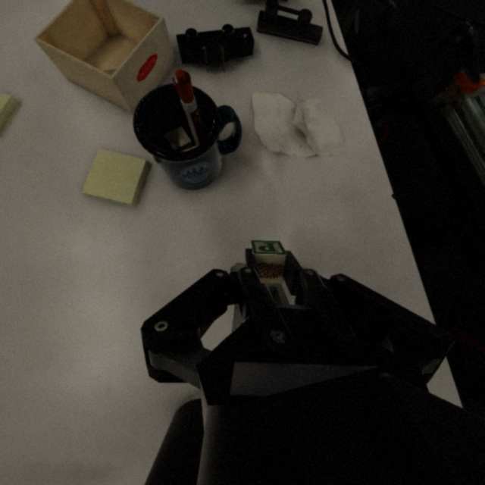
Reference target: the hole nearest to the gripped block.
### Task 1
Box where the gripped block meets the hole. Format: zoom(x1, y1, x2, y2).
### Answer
zoom(210, 230, 320, 340)
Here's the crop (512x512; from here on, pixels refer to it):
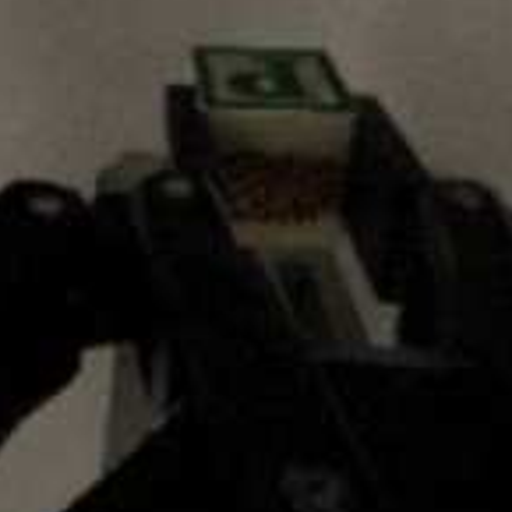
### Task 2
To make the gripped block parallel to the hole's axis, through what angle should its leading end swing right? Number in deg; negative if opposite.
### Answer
-1
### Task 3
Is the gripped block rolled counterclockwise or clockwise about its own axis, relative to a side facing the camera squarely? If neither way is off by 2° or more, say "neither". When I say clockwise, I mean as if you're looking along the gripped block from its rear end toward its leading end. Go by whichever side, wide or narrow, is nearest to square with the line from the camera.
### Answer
counterclockwise
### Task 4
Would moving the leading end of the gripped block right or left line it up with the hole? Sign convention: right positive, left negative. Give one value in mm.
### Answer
0.5
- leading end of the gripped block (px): [254, 206]
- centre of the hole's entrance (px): [244, 297]
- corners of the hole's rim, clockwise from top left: [163, 252], [308, 262], [340, 351], [168, 340]
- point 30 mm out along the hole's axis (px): [262, 168]
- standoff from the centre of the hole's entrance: 20.9 mm
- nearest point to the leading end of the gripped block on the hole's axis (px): [256, 209]
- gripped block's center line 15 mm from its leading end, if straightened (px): [263, 139]
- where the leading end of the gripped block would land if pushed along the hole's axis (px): [242, 295]
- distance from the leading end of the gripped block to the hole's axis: 1.0 mm
